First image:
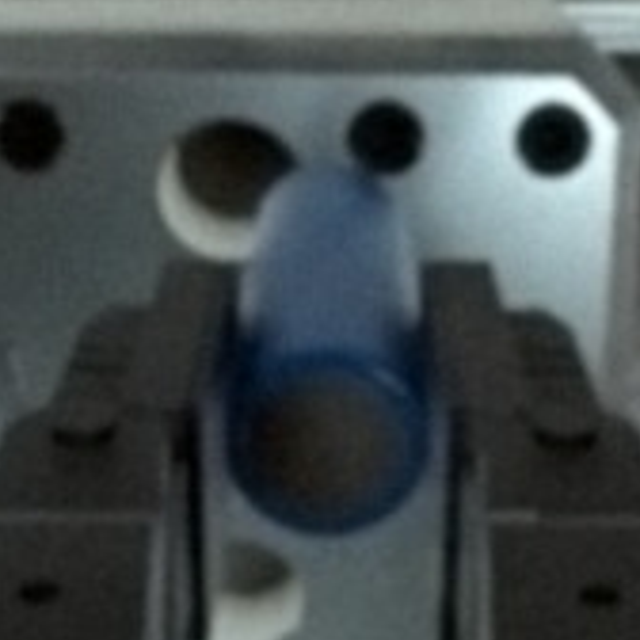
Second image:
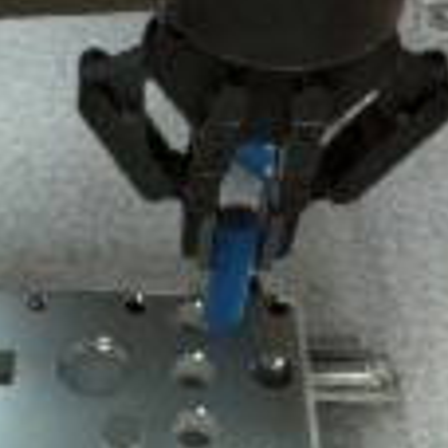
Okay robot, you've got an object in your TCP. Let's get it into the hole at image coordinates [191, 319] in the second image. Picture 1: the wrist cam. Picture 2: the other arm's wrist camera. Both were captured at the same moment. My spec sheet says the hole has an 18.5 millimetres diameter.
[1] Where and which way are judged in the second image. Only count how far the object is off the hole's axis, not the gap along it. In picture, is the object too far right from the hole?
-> Yes
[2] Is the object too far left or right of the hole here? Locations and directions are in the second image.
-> right
